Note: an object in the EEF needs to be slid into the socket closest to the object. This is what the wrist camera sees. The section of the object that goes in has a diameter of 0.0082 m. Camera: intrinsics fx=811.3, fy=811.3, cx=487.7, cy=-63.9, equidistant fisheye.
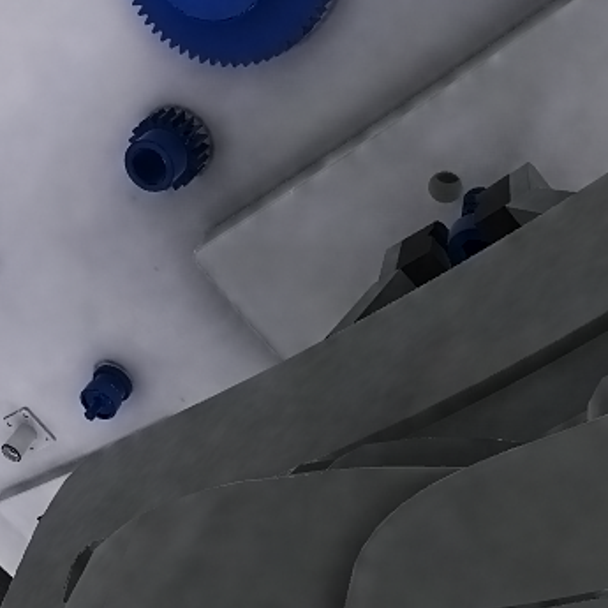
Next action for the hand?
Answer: Move the object 9.2 mm left and 2.0 mm away from the camera. Then push it straight in.
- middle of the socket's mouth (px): (445,187)
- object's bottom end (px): (479,200)
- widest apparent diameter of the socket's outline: 34 px
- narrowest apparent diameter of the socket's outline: 30 px
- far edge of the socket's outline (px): (443,202)
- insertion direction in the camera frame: [0.01, -0.09, 1.00]
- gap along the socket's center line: 10.8 mm
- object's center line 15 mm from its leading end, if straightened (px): (478,226)
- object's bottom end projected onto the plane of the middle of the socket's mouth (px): (480,184)
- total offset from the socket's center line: 9.4 mm
